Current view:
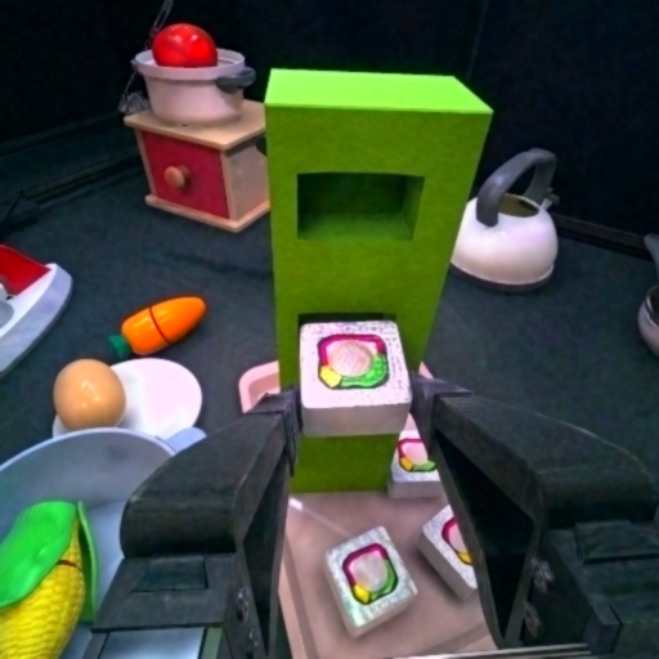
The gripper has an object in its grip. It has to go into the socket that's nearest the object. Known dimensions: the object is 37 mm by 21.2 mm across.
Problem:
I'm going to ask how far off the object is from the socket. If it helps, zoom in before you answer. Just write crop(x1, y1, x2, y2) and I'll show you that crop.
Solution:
crop(240, 240, 440, 440)
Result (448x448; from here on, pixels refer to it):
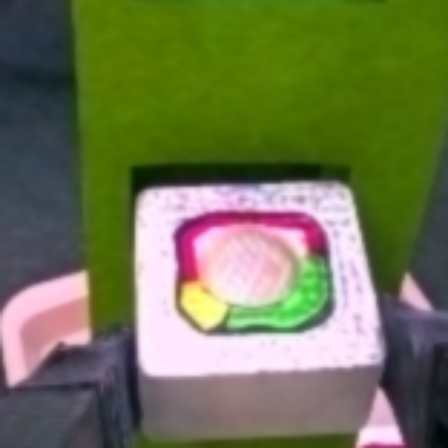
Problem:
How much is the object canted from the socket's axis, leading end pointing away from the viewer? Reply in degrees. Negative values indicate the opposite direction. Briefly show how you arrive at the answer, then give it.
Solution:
Leading end at (240, 221)
30 mm back along its center line: (256, 364)
If it were straight, that would be at (256, 355)
The difference has a component of 9.4 px away from the viewer
At about 3.89 px/mm, that's 9.4 / 3.89 = 2.4 mm
Its tail end leans asin(2.4 / 30) = 5° that way, so its leading end points toward the viewer
Answer: -5
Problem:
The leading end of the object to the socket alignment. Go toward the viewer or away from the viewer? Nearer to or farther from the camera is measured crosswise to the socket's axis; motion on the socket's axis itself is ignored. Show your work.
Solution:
Leading end at (240, 221), socket at (237, 211)
Gap along the axis ≈ 6.1 mm
Pushed straight in, it lands at (237, 198)
Its miss has a component of 12.7 px toward the viewer
Scale that way ≈ 3.9 px/mm
Offset = 12.7 / 3.9 = 3.3 mm
Answer: away
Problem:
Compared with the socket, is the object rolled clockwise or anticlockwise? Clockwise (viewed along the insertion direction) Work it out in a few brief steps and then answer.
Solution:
Across its leading end, its midline runs from (139, 225) to (339, 218)
Matched to the socket, that would run from (139, 222) to (338, 220)
So it's rolled about 2° anticlockwise
Answer: anticlockwise
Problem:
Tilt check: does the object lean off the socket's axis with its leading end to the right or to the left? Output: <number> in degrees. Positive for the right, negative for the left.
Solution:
0
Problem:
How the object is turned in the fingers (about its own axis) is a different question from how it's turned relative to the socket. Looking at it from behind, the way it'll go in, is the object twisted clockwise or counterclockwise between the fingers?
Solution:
clockwise
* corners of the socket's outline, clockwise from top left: (130, 162), (352, 162), (333, 255), (131, 257)
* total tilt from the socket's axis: 5°
